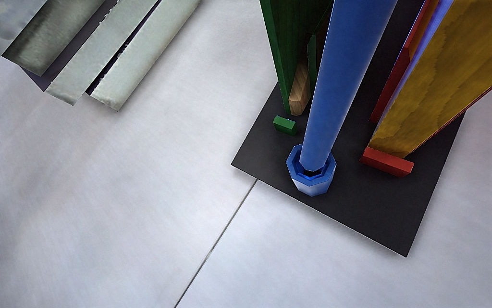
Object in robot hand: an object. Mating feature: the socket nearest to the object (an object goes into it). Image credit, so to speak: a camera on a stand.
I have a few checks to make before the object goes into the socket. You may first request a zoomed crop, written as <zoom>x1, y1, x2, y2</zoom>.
<zoom>270, 90, 370, 190</zoom>
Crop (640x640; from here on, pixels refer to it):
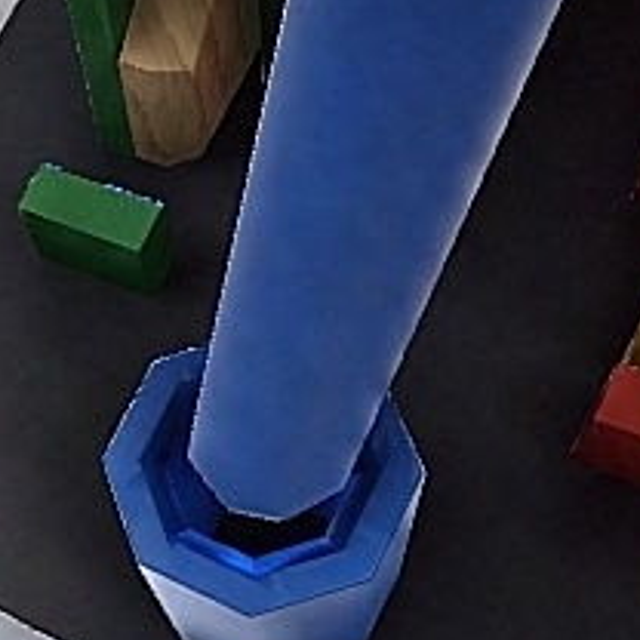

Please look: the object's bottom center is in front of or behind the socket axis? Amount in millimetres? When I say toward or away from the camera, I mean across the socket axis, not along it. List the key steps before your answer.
Bottom at (260, 470), socket at (256, 463)
Gap along the axis ≈ 1.0 mm
Pushed straight in, it lands at (261, 475)
Its miss has a component of 11.6 px toward the viewer
Scale that way ≈ 15.33 px/mm
Offset = 11.6 / 15.33 = 0.8 mm
Answer: in front, 0.8 mm

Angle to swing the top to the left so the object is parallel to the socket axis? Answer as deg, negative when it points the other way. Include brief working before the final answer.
Bottom at (260, 470)
30 mm back along its center line: (372, 125)
If it were straight, that would be at (230, 268)
The difference has a component of 167.1 px to the right
At about 25.55 px/mm, that's 167.1 / 25.55 = 6.5 mm
Its top leans asin(6.5 / 30) = 13° that way, so its bottom points to the left
Answer: +13

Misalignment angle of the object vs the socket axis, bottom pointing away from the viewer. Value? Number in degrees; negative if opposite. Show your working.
Bottom at (260, 470)
30 mm back along its center line: (372, 125)
If it were straight, that would be at (230, 268)
The difference has a component of 129.1 px away from the viewer
At about 21.34 px/mm, that's 129.1 / 21.34 = 6.0 mm
Its top leans asin(6.0 / 30) = 12° that way, so its bottom points toward the viewer
Answer: -12
